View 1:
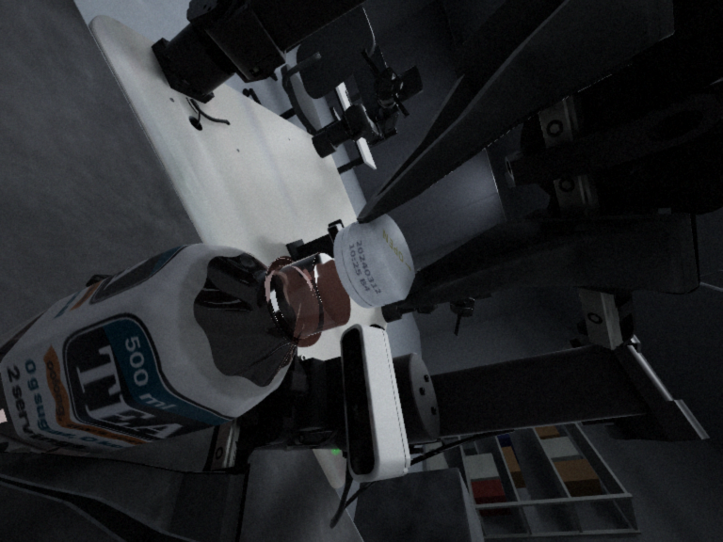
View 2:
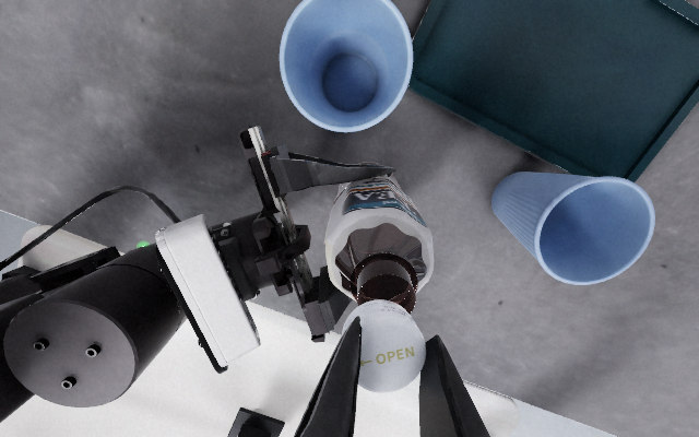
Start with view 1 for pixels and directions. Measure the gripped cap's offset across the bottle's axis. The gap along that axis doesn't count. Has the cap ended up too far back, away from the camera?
Yes

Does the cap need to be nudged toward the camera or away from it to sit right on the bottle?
Toward it

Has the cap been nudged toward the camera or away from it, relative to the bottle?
Away from it

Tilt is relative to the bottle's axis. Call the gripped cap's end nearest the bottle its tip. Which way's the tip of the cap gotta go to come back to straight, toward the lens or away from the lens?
Toward

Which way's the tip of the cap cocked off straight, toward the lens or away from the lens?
Away

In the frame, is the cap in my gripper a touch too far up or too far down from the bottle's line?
up

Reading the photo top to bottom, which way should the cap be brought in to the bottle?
Toward the bottom

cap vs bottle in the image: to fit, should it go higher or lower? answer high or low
low
